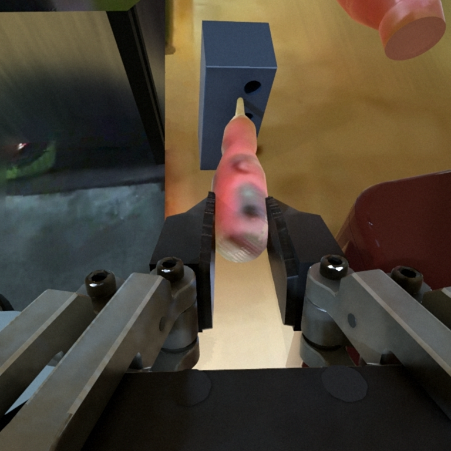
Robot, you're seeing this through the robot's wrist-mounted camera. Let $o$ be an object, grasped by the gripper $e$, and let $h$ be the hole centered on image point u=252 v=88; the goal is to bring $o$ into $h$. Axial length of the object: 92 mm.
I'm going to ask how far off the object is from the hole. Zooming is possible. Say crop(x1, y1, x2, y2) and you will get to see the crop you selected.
crop(190, 70, 290, 170)
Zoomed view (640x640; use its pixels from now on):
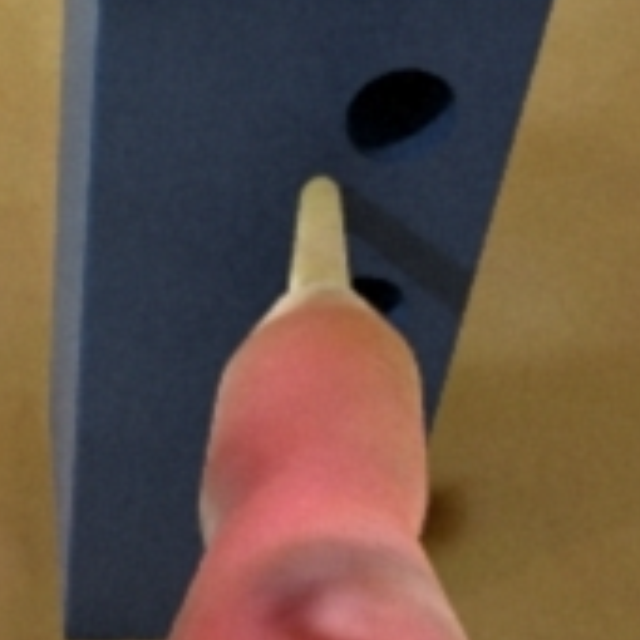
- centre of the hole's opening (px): (401, 117)
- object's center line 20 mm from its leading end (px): (323, 351)
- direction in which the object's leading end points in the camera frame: [0.01, -0.79, 0.62]
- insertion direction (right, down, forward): [-0.08, -0.91, 0.40]
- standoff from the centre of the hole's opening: 2 mm
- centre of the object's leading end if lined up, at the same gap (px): (403, 133)
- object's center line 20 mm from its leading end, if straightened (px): (346, 401)
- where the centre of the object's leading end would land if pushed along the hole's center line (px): (317, 182)

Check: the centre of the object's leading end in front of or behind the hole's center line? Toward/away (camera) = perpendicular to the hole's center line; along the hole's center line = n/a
behind

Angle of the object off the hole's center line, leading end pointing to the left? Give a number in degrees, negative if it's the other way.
-3

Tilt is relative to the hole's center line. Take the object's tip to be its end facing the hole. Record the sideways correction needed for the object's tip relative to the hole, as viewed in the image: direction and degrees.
Left, 3°

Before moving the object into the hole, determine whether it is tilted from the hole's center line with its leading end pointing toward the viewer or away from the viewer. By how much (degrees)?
away, 15°
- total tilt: 16°
